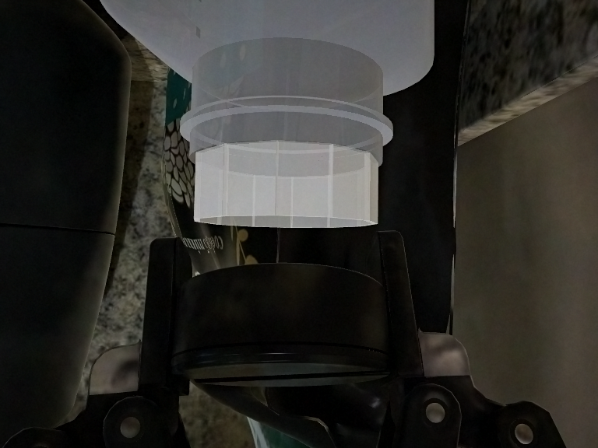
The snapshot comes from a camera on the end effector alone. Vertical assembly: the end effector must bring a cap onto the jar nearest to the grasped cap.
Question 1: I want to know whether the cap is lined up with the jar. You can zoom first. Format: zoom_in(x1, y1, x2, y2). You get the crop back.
zoom_in(140, 130, 450, 440)
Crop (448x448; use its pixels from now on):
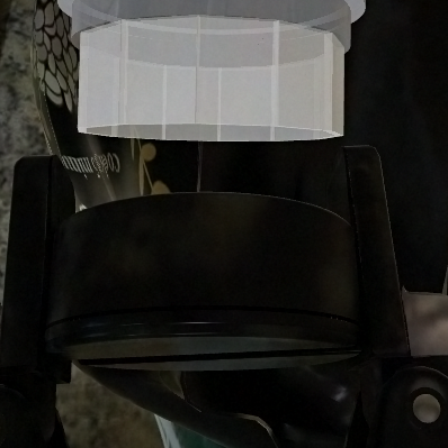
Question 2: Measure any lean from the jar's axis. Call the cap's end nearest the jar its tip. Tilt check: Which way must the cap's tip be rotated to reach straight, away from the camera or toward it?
The tip must be rotated 21° toward the camera.
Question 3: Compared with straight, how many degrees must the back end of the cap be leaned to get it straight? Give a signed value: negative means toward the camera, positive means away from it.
+21°
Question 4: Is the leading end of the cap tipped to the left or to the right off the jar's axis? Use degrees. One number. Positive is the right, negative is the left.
-1
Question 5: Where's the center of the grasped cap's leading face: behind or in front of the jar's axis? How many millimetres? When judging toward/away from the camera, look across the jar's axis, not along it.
Unclear from this view: probably between 6.0 mm in front and 7.0 mm behind. I'd look again from closer, or from another side.
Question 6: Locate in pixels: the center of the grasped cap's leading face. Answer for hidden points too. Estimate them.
(205, 239)
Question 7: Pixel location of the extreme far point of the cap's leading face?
(205, 272)
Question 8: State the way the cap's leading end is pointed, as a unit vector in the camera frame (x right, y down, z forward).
[-0.01, -0.91, 0.41]
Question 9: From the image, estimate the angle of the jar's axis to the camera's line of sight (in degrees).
86
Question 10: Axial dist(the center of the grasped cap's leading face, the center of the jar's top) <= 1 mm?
no
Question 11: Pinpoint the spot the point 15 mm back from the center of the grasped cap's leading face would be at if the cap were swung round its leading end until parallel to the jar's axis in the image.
(204, 323)
